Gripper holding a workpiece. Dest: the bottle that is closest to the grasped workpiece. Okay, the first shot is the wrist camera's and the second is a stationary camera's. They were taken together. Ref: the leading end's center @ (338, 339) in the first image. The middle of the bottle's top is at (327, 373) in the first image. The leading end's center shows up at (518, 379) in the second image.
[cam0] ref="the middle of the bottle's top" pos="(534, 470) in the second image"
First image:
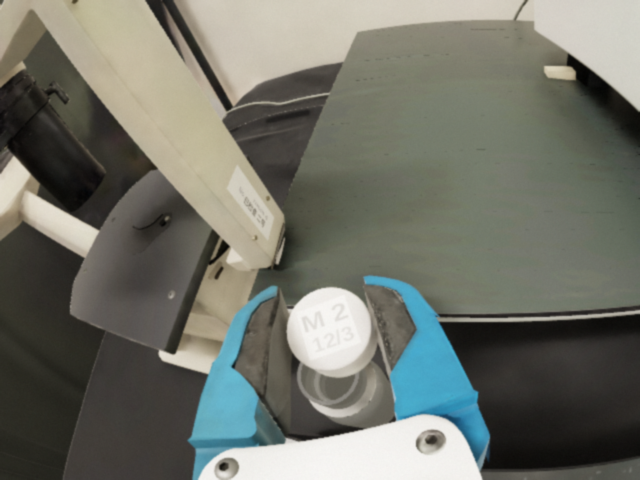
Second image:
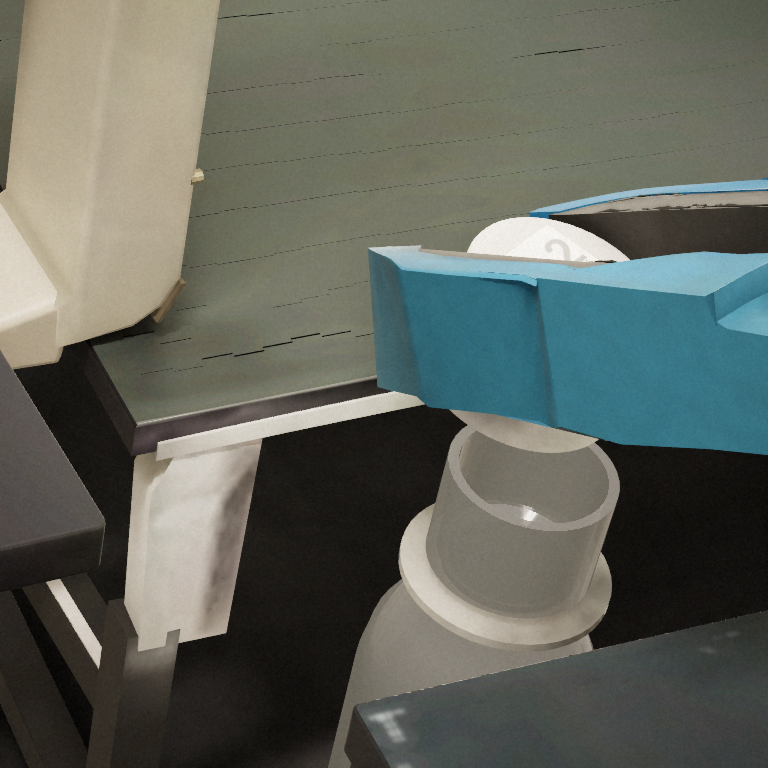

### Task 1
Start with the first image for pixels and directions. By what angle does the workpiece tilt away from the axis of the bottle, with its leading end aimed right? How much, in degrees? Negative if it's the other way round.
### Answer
-3

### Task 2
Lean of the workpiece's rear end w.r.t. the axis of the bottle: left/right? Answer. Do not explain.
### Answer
right

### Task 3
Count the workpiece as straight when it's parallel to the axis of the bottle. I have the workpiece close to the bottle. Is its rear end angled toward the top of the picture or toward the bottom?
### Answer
Bottom

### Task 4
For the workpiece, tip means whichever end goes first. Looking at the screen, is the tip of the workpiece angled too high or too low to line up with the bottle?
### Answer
Too high

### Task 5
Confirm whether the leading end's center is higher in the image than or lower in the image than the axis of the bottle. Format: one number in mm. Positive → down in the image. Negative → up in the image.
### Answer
-17

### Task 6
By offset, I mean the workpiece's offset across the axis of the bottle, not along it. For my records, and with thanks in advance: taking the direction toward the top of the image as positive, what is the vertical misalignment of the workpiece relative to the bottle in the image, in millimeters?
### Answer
+17 mm
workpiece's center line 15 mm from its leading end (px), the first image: (332, 333)
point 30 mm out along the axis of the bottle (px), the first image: (308, 360)
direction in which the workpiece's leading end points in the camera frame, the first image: [0.24, 0.48, 0.84]
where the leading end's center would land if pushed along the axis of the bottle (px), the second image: (510, 409)
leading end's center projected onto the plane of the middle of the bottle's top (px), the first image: (342, 343)

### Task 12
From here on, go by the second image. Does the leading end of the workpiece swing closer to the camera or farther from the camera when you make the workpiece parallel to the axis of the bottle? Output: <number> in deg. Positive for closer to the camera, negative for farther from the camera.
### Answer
1

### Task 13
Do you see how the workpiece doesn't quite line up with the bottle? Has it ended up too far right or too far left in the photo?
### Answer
It's ended up too far left.
